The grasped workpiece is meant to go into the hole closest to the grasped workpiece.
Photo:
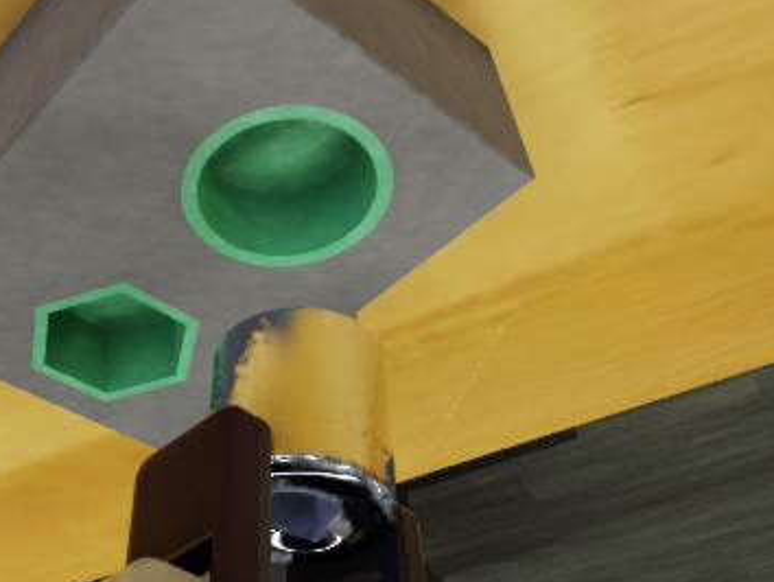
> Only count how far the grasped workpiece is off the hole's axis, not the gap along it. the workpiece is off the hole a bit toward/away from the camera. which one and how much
away, 7.2 mm
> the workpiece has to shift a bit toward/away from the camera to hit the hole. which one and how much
toward, 7.2 mm
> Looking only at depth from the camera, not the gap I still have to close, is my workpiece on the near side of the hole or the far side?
It's on the far side.
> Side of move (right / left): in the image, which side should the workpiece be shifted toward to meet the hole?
Right
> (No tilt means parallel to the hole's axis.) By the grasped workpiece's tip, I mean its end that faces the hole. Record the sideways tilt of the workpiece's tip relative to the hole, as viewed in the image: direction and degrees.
Right, 6°
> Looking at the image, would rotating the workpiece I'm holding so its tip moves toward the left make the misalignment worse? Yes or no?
No
